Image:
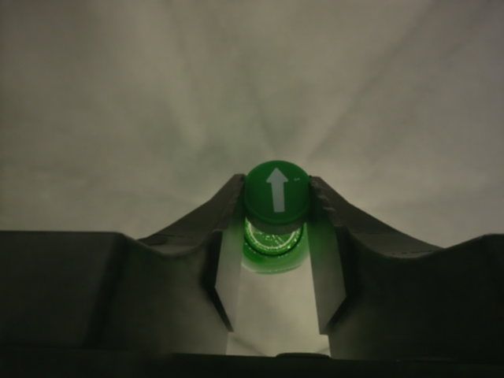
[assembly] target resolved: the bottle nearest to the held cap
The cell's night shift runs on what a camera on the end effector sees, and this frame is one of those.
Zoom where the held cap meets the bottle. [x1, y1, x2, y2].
[220, 150, 360, 290]
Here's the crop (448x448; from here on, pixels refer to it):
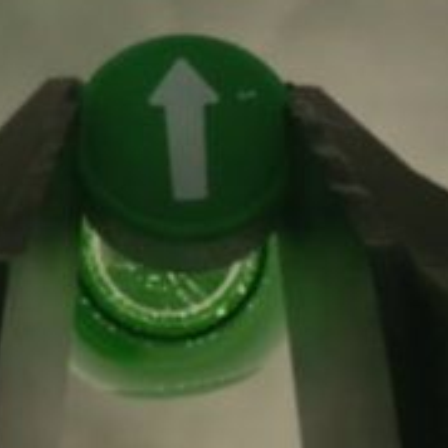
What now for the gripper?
Swing the held cap's top 19° toward the bottom of the picture, pivoting on its bottom. Move the held cap 2.0 mm to the left and 8.6 mm toward the bottom of the picture. Then push it straight on.
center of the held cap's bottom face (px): (183, 170)
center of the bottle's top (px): (168, 237)
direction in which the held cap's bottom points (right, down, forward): [0.04, 0.46, 0.89]
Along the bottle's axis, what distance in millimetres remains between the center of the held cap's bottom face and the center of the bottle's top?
Unclear when looking along the axis: roughly 1 to 17 mm. A side view would settle it.
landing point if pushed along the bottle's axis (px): (181, 177)
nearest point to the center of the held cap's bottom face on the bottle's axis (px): (169, 234)
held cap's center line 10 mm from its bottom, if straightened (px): (185, 162)
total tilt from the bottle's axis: 19°
